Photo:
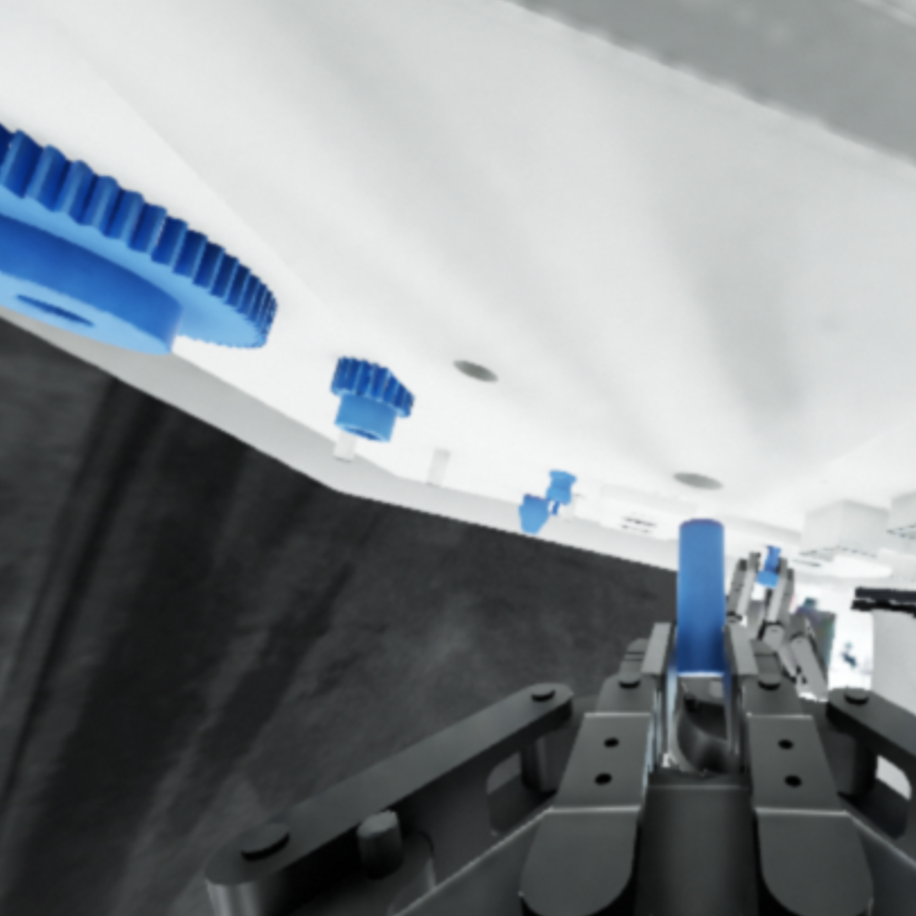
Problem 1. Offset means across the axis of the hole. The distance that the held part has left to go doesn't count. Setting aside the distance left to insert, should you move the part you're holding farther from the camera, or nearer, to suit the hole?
Nearer

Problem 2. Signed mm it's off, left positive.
-4.0 mm

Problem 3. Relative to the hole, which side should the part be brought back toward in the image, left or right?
Left

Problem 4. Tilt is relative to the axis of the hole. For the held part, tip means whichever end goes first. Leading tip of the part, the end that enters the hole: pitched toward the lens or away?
Away

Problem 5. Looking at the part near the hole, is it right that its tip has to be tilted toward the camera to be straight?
Yes

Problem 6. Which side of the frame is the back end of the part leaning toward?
Right

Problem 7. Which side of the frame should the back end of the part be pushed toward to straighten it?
Left

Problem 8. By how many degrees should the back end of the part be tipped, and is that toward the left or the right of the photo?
10.6°, toward the left.
